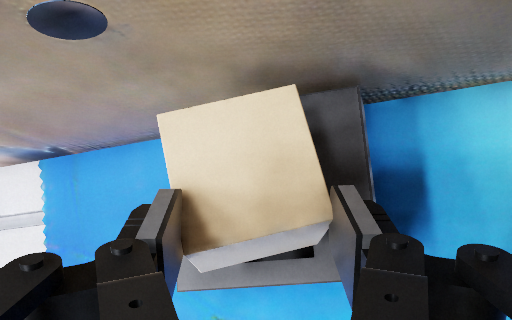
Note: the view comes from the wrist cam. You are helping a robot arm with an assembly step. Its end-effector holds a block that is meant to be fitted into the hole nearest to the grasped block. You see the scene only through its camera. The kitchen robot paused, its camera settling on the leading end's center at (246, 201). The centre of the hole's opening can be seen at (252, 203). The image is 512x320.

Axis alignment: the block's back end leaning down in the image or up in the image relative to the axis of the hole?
up
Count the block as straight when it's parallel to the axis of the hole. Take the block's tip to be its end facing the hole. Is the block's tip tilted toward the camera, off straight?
No.
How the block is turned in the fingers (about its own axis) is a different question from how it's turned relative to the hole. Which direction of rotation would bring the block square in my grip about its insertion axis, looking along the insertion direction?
Clockwise
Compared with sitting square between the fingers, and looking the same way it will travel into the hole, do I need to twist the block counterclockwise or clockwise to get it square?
clockwise
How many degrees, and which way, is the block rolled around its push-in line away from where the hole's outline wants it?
10° counterclockwise.
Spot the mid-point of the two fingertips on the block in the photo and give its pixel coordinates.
(257, 220)
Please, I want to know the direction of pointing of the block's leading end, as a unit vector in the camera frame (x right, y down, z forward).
[0.00, 0.33, 0.95]
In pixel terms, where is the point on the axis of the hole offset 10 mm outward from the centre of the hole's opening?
(245, 201)
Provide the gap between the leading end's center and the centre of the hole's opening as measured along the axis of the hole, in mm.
10.1
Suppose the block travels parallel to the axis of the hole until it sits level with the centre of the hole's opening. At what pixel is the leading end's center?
(252, 203)
